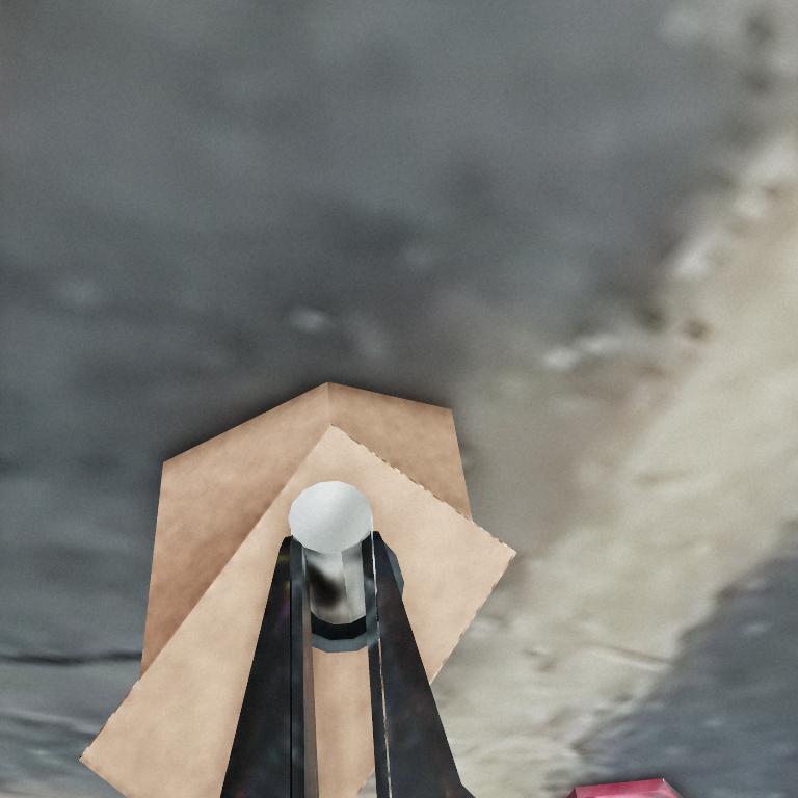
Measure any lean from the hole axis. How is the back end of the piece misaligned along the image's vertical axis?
Tilted up
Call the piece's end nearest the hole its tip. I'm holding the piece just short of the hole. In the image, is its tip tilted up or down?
Down
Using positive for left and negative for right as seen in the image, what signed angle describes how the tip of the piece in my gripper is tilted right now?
-4°
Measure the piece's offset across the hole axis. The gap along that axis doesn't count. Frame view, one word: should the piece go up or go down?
up
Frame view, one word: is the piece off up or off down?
down
